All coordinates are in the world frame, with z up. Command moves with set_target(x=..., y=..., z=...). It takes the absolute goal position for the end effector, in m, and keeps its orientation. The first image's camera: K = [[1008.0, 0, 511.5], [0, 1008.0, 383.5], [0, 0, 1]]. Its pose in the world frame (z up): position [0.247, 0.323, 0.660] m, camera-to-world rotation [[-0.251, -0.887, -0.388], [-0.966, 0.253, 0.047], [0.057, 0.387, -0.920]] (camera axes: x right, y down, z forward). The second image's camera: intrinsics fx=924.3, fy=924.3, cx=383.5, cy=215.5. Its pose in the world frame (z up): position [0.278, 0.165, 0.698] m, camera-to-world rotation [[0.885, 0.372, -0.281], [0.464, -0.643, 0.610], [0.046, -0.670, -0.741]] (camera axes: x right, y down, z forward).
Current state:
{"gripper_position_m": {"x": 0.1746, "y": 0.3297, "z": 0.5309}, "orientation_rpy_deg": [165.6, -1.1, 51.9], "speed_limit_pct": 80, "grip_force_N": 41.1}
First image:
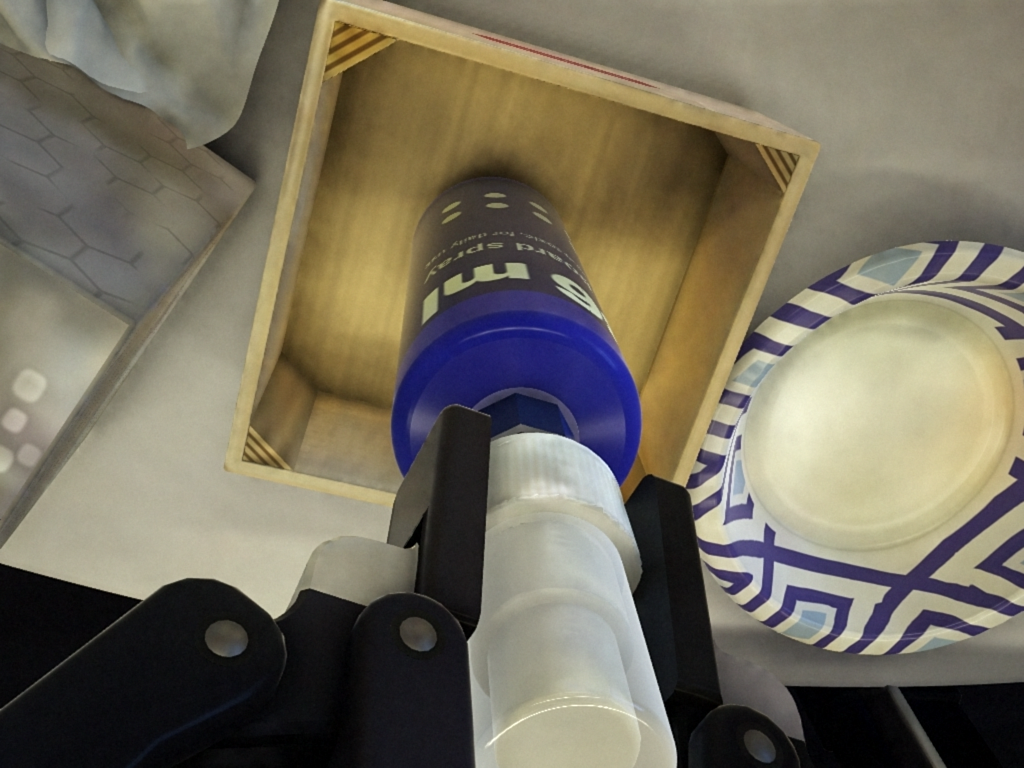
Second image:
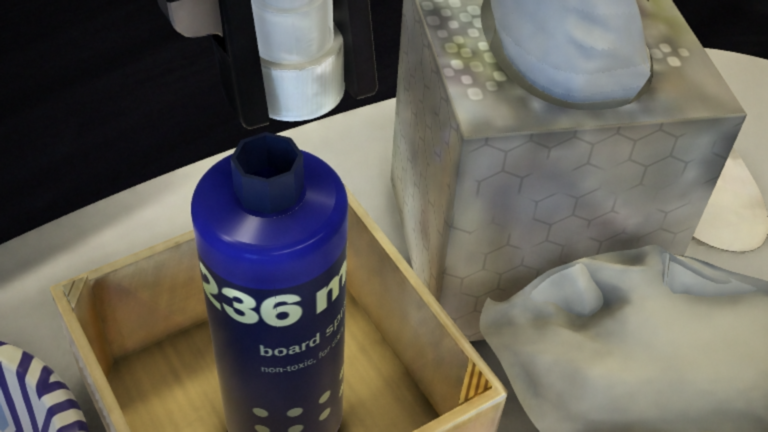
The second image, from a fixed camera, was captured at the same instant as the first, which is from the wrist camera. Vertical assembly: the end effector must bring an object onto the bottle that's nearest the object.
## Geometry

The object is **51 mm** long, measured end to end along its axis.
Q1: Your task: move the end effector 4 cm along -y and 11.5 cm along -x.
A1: set_target(x=0.0596, y=0.2897, z=0.5309)
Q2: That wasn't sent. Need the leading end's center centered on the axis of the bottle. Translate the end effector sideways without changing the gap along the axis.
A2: set_target(x=0.1628, y=0.3311, z=0.5309)
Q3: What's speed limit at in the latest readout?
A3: 80%
